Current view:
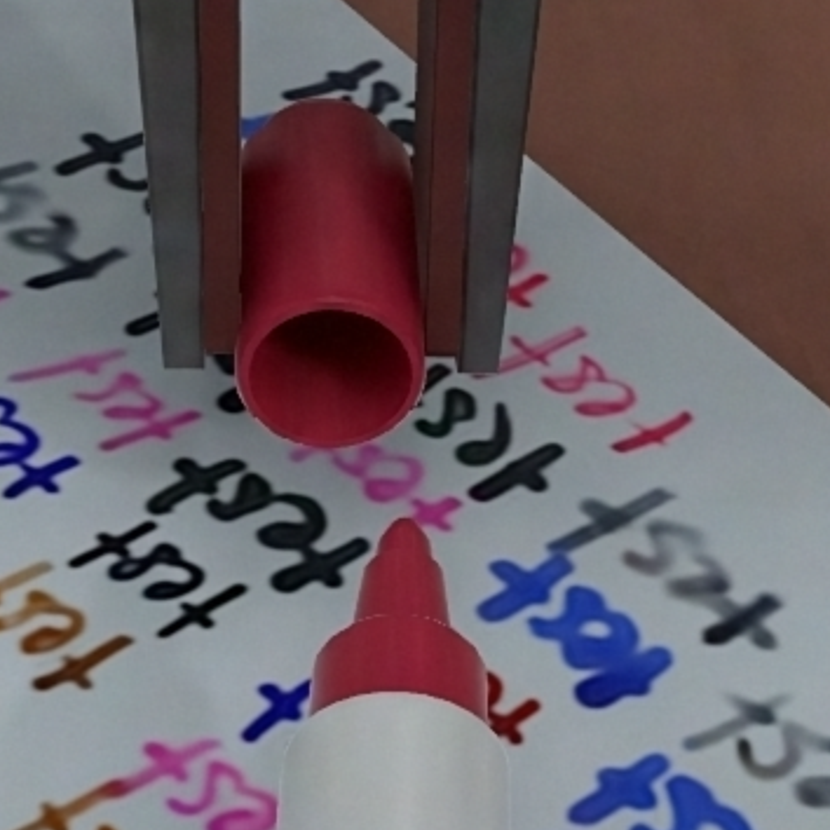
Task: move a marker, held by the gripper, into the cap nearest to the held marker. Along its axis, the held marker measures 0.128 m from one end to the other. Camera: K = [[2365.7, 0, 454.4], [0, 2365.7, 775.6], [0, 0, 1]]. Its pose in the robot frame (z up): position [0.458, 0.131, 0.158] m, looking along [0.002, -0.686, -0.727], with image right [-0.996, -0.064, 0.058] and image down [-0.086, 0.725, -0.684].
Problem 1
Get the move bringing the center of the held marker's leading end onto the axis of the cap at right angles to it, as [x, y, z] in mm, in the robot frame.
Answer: [5.5, 0.7, -0.6]

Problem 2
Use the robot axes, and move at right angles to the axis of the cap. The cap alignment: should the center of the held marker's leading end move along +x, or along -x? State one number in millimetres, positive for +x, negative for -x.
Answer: 6

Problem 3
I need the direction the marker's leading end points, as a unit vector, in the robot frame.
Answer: [0.05, -1.00, 0.02]

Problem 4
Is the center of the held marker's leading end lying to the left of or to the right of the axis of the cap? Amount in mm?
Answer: 6 mm right

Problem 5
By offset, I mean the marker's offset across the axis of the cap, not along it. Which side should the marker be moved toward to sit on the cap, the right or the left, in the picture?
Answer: left

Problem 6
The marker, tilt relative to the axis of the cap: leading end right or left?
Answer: right

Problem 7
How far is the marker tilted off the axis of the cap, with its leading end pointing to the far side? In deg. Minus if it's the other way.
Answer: -0.2

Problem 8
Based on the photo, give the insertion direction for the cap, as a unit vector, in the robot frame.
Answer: [0.12, -0.99, 0.01]

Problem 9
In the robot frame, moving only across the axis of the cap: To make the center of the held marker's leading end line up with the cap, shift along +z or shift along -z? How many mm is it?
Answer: 1 mm -z

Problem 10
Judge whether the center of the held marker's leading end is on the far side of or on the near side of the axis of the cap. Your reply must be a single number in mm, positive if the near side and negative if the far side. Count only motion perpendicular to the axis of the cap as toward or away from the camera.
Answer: 0

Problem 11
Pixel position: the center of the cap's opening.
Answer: [330, 377]

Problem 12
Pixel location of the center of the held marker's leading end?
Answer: [405, 521]

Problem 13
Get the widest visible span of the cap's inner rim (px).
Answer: 164

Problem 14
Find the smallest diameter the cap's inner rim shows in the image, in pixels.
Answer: 131

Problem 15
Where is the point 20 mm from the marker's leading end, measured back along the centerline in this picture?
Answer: [398, 700]

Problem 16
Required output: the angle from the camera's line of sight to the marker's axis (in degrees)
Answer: 41.5

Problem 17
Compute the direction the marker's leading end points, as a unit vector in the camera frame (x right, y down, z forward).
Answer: [0.01, -0.74, 0.67]

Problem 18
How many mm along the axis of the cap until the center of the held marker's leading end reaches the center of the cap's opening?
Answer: 19 mm

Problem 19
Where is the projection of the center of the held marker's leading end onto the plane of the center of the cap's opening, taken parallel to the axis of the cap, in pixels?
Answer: [396, 372]
